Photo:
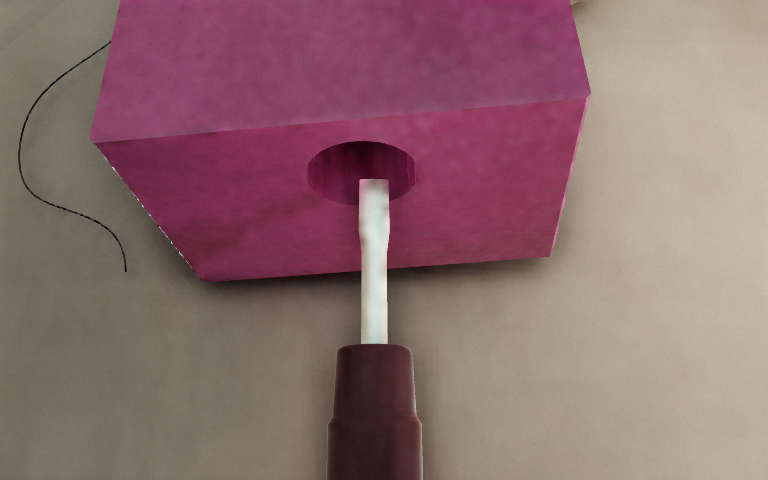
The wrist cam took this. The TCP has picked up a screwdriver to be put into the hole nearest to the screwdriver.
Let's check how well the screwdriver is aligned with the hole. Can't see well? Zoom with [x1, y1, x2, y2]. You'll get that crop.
[60, 60, 480, 480]
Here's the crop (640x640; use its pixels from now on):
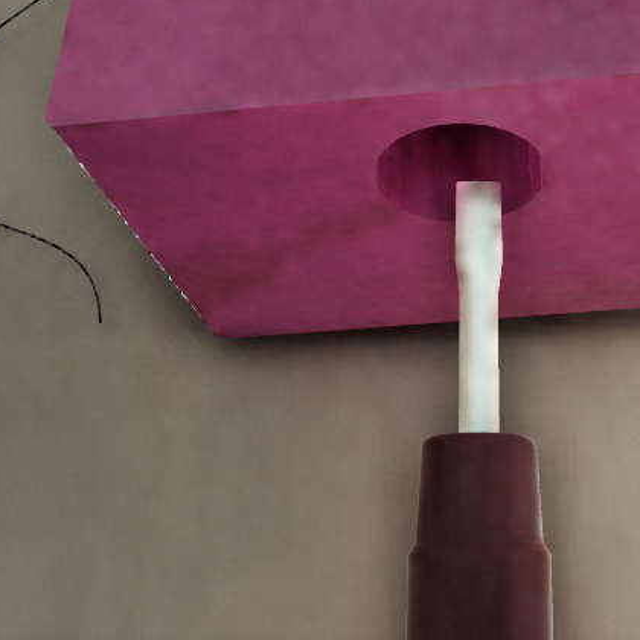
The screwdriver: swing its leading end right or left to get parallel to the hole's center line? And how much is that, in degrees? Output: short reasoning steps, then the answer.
Leading end at (478, 182)
30 mm back along its center line: (479, 541)
If it were straight, that would be at (488, 527)
The difference has a component of 8.6 px left
At about 13.33 px/mm, that's 8.6 / 13.33 = 0.6 mm
Its back end leans asin(0.6 / 30) = 1° that way, so its leading end points right
Answer: 1° left
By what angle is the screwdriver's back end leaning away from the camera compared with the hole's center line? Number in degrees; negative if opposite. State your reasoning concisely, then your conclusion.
If it were straight, the screwdriver would be seen about 56° from end-on
It's seen about 68° from end-on
Its back end leans 68 - 56 = 12° away from the camera, so its leading end points towards the camera
Answer: 12
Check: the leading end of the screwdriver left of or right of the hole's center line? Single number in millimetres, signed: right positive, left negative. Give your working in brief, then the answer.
Leading end at (478, 182), hole at (460, 176)
Gap along the axis ≈ 0.5 mm
Pushed straight in, it lands at (478, 177)
Its miss has a component of 17.7 px right
Scale that way ≈ 11.58 px/mm
Offset = 17.7 / 11.58 = 1.5 mm
Answer: 1.5
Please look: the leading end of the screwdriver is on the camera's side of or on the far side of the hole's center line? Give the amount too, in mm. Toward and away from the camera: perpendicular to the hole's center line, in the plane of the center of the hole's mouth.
0.3 mm to the far side
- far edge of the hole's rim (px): (462, 221)
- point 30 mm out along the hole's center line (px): (466, 519)
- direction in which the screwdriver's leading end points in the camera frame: [-0.01, -0.96, 0.29]
